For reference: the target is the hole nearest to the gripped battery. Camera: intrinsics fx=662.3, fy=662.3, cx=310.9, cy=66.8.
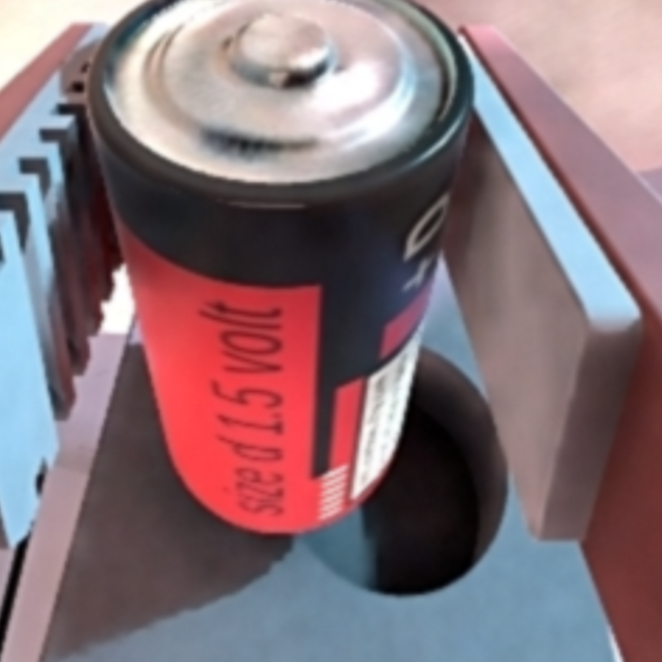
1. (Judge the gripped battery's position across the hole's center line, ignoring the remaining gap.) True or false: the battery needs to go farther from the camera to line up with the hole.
False
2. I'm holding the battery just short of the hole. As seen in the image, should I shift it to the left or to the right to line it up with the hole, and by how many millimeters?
To the right, 15.3 mm
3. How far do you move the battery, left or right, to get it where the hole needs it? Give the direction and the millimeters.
15.3 mm right
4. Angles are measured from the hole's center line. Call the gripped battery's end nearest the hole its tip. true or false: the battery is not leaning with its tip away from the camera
true
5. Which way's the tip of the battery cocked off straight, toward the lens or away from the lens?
Toward
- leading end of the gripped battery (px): (283, 399)
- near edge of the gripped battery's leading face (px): (261, 534)
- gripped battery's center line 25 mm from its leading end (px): (283, 289)
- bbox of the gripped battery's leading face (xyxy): [165, 296, 400, 535]
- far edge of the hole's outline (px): (395, 339)
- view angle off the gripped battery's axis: 26 degrees
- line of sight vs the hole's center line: 18 degrees
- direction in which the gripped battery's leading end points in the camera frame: [-0.02, 0.80, 0.60]
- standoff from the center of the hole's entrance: 0.95 cm
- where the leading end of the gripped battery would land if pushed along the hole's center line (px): (285, 424)
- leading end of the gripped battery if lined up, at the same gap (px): (397, 426)
